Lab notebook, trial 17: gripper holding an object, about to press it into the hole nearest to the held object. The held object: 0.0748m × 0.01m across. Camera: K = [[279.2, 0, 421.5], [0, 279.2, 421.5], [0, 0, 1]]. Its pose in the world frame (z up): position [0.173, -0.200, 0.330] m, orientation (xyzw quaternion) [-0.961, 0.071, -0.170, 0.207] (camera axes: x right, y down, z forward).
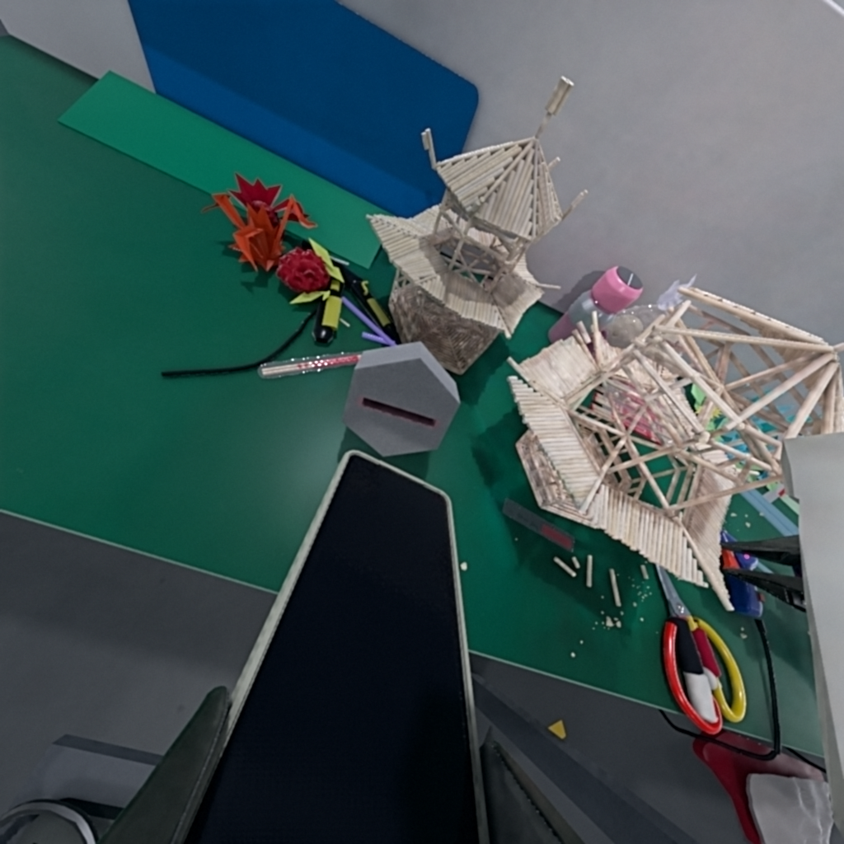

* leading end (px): (398, 475)
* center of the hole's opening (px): (399, 413)
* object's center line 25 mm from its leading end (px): (395, 503)
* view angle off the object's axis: 38°
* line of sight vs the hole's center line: 32°
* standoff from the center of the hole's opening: 102.9 mm
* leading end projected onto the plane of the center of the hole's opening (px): (406, 399)
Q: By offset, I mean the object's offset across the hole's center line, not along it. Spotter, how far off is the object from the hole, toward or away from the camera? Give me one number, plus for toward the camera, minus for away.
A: +16.1 mm
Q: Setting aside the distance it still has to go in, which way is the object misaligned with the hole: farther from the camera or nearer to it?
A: Nearer
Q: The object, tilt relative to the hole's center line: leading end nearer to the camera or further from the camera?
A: further
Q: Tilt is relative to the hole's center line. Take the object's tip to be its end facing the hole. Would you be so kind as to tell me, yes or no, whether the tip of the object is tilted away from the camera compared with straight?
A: Yes
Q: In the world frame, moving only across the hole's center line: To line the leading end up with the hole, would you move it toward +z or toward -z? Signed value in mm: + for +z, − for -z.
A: -14.7
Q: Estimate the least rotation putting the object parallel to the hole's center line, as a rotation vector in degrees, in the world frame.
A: [6, -1, 2]
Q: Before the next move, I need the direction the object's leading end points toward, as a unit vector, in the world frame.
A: [0.36, 0.74, -0.57]
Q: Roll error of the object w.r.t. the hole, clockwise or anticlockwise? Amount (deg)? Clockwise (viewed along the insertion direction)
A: 11° clockwise
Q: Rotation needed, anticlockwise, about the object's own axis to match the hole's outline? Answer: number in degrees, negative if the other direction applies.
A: +11
